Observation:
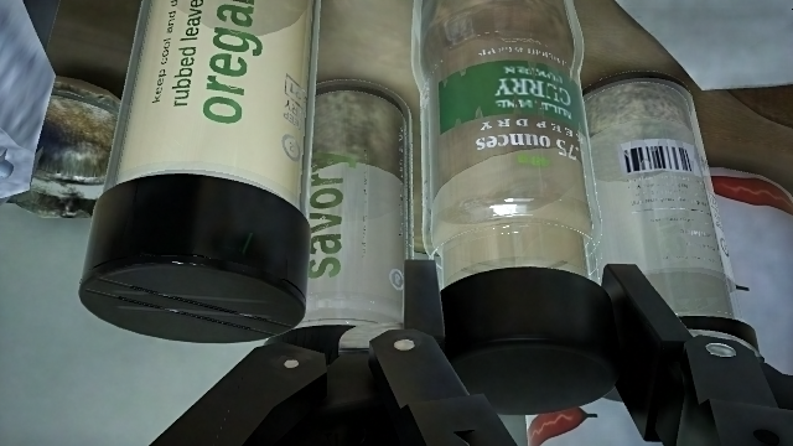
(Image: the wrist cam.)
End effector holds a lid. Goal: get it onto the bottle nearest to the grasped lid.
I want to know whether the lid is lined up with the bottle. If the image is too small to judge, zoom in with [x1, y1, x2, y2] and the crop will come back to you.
[340, 106, 680, 446]
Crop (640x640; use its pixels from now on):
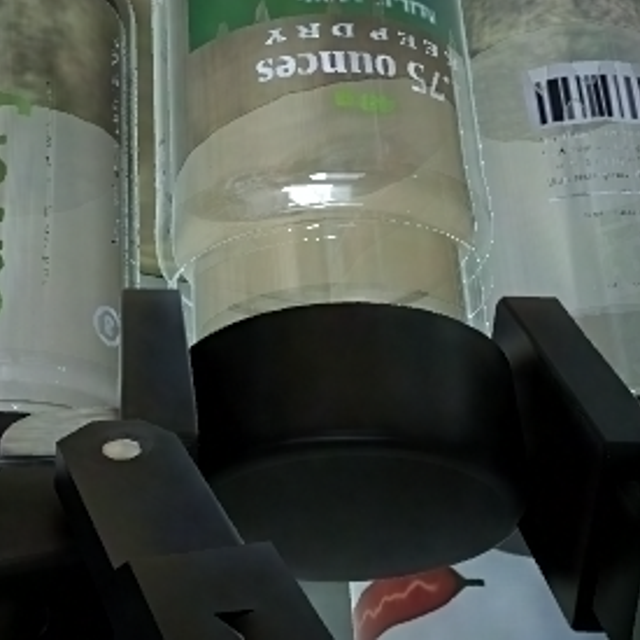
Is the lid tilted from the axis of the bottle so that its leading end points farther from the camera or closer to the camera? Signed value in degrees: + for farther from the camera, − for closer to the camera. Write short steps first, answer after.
If it were straight, the lid would be seen about 70° from end-on
It's seen about 62° from end-on
Its rear end leans 70 - 62 = 8° closer to the camera, so its leading end points farther from the camera
=> 8
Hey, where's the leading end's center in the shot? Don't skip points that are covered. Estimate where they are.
(335, 388)
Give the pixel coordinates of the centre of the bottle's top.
(331, 354)
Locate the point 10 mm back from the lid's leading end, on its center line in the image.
(341, 466)
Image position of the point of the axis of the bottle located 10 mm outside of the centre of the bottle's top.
(338, 434)
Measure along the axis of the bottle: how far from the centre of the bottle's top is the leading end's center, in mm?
4.3 mm
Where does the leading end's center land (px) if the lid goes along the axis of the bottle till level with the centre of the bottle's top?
(333, 355)
